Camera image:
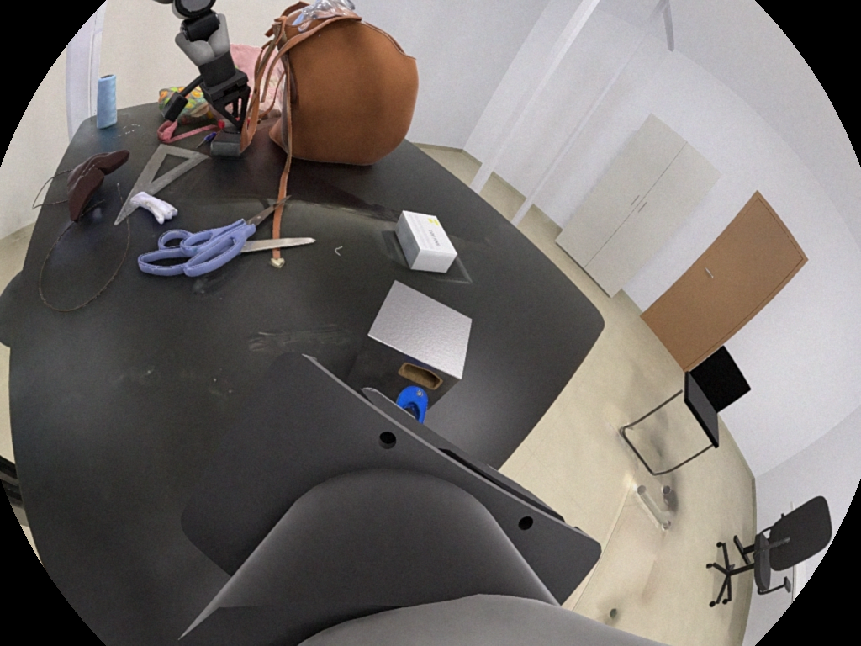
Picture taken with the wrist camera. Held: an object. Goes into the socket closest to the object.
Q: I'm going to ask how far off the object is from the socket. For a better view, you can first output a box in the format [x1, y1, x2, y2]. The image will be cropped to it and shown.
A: [370, 320, 470, 420]
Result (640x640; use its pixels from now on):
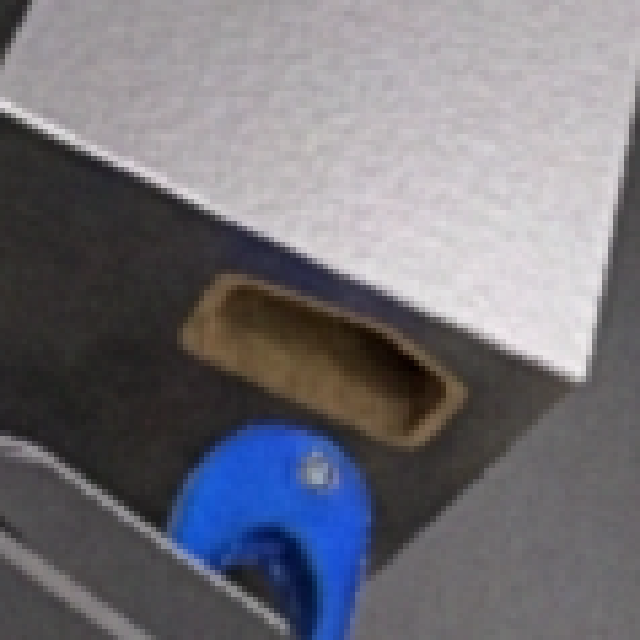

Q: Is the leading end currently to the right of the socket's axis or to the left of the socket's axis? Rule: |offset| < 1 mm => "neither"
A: neither

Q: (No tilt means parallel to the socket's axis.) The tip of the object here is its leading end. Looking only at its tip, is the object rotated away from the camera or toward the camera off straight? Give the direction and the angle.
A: Toward the camera, 5°

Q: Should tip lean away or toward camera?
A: away
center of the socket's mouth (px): (327, 359)
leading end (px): (299, 445)
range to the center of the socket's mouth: 20.0 cm
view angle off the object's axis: 61°
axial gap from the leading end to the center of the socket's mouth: 11 mm
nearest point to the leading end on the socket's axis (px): (302, 446)
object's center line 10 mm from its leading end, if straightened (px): (274, 530)
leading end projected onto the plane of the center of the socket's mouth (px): (324, 358)
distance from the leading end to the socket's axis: 0 mm
